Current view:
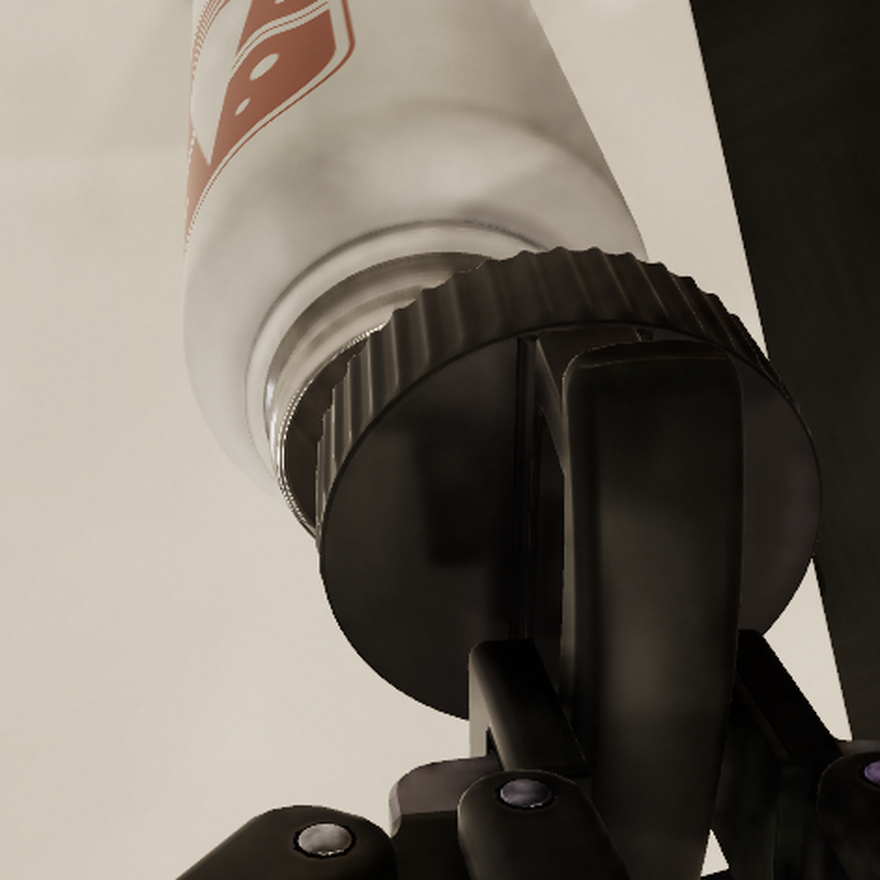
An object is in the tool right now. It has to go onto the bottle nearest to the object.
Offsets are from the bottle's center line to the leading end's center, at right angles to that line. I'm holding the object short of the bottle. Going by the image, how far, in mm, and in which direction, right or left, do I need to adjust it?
16 mm, left
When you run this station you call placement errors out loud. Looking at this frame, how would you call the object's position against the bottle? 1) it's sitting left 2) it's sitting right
2
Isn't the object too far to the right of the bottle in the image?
Yes
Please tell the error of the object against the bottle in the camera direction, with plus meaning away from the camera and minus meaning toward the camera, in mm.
-16 mm
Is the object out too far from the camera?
No
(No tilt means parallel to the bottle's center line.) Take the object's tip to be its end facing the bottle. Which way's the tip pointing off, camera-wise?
Away from the camera.
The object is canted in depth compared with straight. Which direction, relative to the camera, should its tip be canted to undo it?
Toward the camera
